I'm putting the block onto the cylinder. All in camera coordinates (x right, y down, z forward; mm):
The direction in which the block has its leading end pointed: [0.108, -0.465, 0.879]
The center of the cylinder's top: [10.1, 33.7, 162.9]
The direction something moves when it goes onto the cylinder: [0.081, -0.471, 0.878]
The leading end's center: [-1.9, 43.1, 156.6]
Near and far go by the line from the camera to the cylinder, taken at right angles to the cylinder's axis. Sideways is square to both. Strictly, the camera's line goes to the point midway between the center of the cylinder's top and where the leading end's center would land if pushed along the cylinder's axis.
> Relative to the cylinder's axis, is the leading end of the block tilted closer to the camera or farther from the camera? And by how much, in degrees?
0.2° farther

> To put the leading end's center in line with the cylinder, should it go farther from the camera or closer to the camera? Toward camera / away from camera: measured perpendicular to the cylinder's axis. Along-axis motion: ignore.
Closer

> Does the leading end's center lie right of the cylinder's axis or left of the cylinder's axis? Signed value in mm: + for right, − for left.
-10.9

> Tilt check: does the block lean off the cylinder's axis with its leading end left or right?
Right
